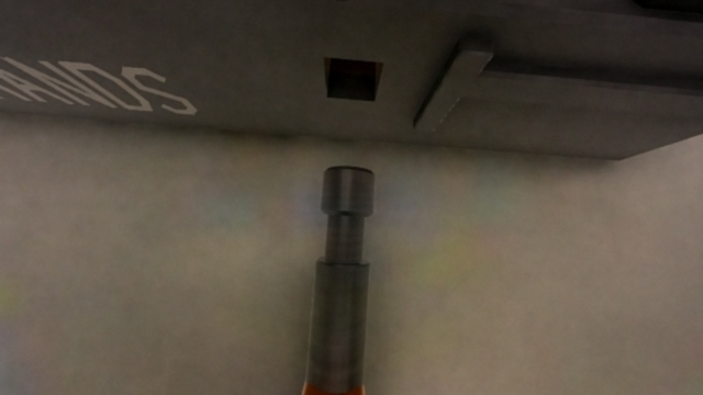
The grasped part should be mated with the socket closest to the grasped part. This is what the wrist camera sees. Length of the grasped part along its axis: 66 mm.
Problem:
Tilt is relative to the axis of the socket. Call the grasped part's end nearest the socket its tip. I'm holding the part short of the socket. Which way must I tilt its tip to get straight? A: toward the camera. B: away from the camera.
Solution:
B
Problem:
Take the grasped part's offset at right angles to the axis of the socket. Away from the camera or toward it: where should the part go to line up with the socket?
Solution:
Away from it
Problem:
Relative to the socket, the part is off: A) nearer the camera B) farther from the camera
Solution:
A
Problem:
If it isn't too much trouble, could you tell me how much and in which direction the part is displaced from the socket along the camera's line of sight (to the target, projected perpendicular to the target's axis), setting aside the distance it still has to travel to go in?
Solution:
2 mm toward the camera
